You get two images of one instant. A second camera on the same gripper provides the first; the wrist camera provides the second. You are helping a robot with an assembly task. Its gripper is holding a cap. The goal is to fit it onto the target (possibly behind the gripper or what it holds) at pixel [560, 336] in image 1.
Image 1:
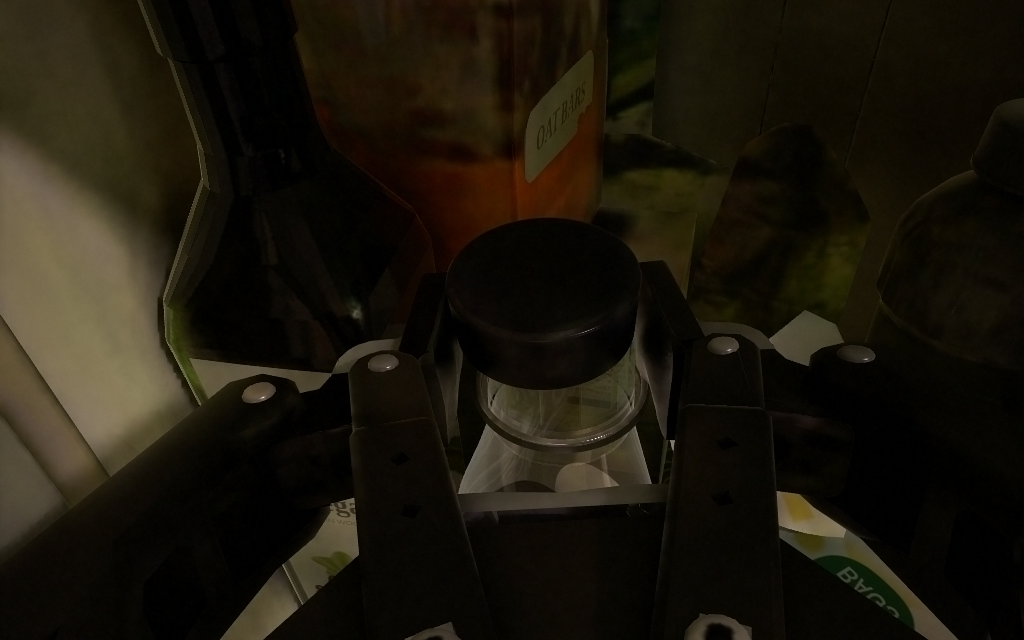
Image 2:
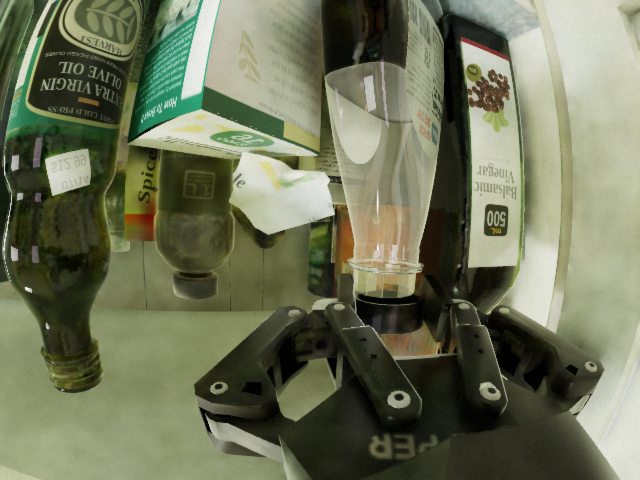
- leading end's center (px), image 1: [545, 325]
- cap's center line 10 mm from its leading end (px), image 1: [542, 290]
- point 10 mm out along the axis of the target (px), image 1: [560, 299]
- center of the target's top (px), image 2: [383, 289]
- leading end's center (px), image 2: [388, 296]
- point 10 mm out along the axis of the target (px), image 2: [381, 307]
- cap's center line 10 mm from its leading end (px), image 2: [388, 314]
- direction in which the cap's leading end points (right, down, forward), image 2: [0.01, -1.00, -0.03]
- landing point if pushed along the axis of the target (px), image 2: [389, 290]
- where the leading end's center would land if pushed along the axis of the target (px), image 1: [545, 338]

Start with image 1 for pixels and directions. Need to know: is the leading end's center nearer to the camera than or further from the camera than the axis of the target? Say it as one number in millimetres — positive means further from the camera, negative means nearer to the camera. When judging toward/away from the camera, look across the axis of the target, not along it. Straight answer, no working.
-0.7

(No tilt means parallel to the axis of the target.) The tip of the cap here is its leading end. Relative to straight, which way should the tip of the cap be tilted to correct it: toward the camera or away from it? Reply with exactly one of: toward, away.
toward

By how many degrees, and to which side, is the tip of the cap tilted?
2.2° to the right

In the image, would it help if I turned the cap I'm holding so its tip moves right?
No

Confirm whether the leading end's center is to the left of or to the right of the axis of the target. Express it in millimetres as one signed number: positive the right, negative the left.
-3.3

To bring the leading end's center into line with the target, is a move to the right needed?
yes
